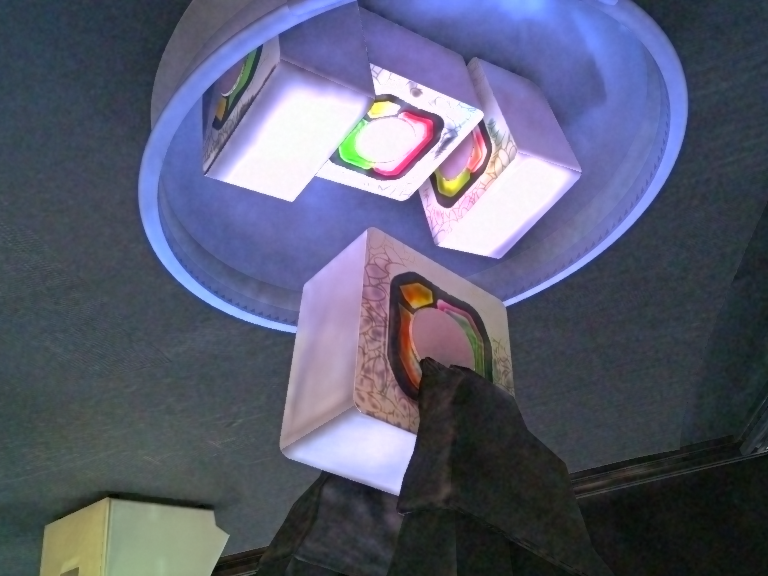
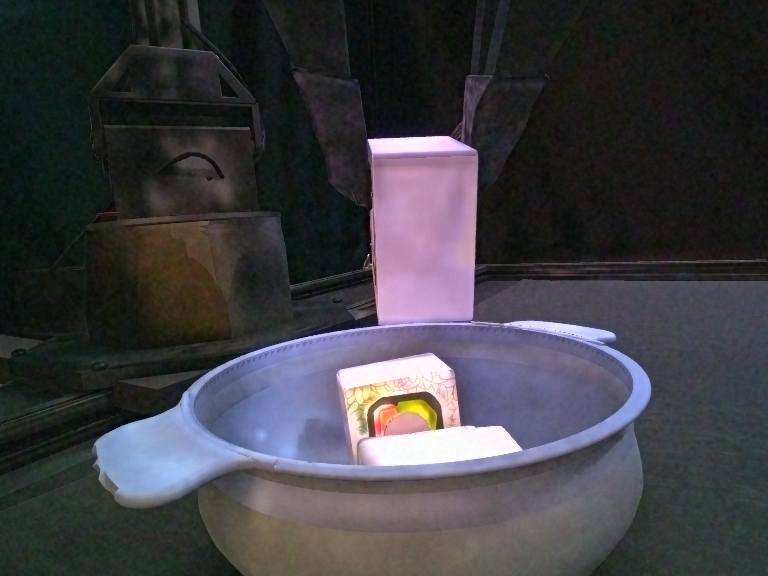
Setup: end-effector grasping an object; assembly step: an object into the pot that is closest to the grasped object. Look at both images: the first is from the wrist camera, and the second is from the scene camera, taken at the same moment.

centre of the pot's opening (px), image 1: (417, 211)
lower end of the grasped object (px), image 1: (406, 291)
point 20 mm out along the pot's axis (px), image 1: (435, 283)
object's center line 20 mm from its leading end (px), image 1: (404, 372)
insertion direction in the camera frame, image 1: [-0.16, -0.84, 0.52]
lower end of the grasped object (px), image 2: (416, 295)
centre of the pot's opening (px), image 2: (408, 369)
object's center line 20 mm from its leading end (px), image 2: (416, 221)
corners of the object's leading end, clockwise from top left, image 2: (372, 274), (445, 270), (472, 323), (378, 328)
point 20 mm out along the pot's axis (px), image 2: (403, 299)
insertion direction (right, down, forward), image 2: [0.08, 0.99, 0.14]
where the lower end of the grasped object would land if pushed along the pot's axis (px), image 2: (422, 374)
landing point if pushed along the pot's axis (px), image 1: (389, 211)
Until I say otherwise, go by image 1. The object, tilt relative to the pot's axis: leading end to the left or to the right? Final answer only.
right
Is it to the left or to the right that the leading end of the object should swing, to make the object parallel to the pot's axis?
left
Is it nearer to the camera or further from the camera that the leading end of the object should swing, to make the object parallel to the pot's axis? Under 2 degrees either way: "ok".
nearer
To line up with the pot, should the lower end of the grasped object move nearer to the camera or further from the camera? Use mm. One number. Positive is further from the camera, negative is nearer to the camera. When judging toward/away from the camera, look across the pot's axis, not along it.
2.2
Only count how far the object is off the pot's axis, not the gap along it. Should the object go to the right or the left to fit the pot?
It should go to the right.
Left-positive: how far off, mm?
6.3 mm
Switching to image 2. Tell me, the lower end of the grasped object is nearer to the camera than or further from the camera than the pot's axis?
nearer
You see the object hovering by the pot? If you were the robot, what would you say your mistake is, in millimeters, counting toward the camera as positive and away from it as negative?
+5.5 mm
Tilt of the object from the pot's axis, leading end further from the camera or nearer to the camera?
further
